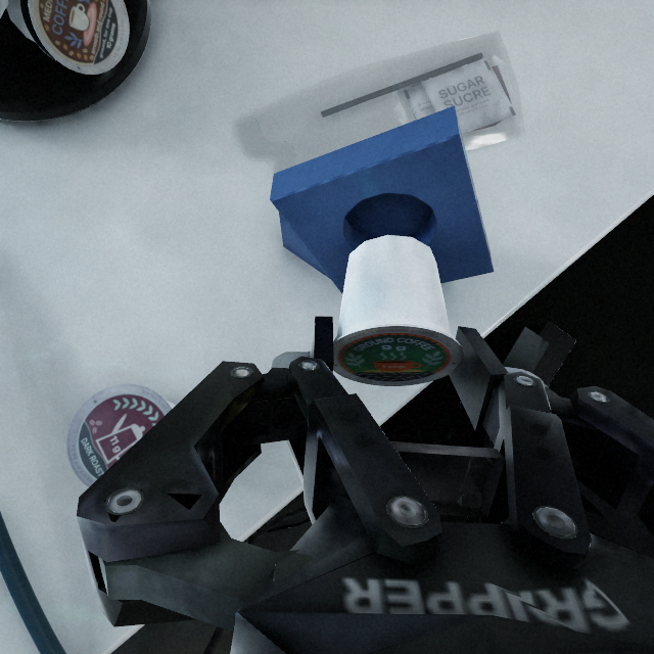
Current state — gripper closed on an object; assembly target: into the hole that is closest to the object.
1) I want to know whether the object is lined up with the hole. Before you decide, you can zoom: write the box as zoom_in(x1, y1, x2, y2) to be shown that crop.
zoom_in(270, 180, 510, 420)
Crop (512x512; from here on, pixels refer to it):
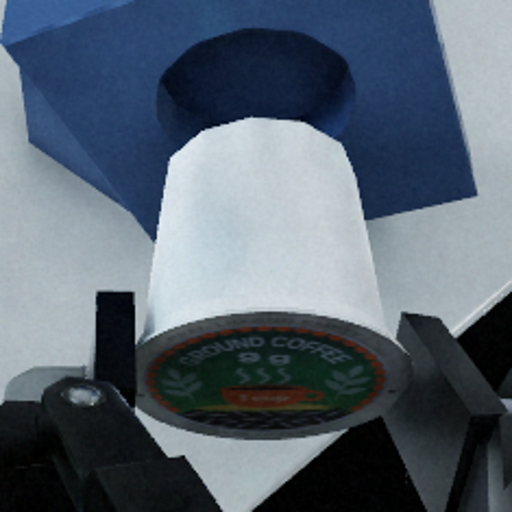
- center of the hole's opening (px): [254, 104]
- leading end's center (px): [257, 178]
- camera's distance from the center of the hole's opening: 19.4 cm
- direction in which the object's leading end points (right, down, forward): [0.05, -0.86, 0.50]
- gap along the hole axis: 12.7 mm
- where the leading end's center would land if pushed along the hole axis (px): [256, 129]
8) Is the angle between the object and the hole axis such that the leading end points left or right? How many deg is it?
0°
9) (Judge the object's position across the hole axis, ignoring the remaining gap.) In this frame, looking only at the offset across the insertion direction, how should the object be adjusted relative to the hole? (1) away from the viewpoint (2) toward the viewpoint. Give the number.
2
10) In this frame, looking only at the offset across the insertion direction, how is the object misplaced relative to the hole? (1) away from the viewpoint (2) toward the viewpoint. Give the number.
1
